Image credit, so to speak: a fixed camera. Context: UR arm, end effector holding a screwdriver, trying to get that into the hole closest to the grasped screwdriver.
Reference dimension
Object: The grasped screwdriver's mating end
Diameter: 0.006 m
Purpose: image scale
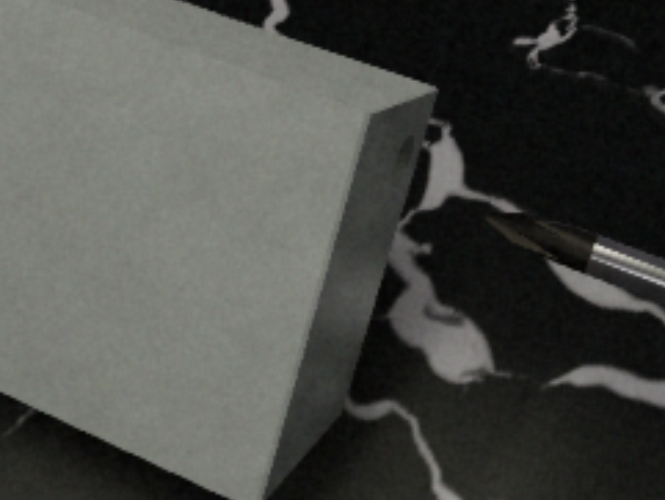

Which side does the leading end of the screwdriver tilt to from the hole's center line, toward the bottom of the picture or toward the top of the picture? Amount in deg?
Up, 1°
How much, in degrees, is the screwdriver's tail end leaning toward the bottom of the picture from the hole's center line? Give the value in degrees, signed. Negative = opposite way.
+1
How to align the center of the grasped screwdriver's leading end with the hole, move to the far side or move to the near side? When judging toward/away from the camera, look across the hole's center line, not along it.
Near side
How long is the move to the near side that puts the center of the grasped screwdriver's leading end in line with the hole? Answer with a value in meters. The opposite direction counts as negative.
+0.004
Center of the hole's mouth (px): [402, 161]
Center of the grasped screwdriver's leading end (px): [487, 215]
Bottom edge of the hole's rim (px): [392, 188]
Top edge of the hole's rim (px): [412, 134]
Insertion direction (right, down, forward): [-0.91, -0.33, 0.24]
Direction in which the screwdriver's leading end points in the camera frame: [-0.91, -0.34, 0.25]
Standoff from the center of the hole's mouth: 0.014 m
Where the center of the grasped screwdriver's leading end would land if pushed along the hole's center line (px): [401, 184]
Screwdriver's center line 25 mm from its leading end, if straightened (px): [653, 276]
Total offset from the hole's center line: 0.005 m
